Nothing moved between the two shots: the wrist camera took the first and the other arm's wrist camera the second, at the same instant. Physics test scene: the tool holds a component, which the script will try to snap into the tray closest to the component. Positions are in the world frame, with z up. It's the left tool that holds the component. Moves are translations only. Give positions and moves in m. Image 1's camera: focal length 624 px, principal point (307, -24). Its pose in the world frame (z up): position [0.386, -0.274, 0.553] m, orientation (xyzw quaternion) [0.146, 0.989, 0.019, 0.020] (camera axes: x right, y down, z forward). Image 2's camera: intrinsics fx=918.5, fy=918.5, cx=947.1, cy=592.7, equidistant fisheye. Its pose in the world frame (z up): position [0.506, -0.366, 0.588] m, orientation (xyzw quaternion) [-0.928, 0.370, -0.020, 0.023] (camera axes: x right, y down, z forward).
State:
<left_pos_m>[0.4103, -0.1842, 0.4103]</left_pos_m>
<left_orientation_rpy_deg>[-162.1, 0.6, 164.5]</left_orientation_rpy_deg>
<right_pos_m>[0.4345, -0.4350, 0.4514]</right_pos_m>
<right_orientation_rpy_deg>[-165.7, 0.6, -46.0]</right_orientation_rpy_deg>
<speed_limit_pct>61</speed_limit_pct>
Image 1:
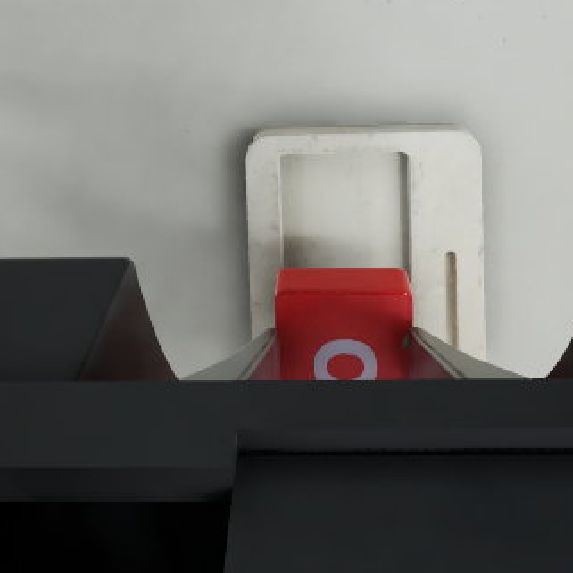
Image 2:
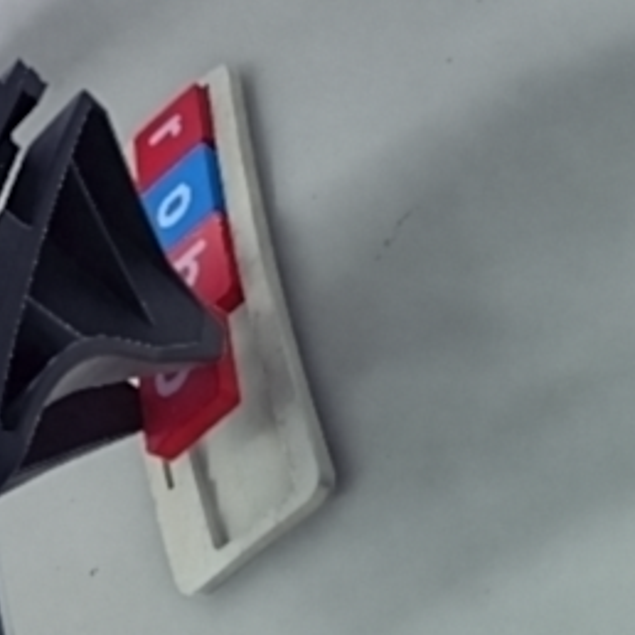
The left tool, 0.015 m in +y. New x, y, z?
[0.4103, -0.1692, 0.4103]
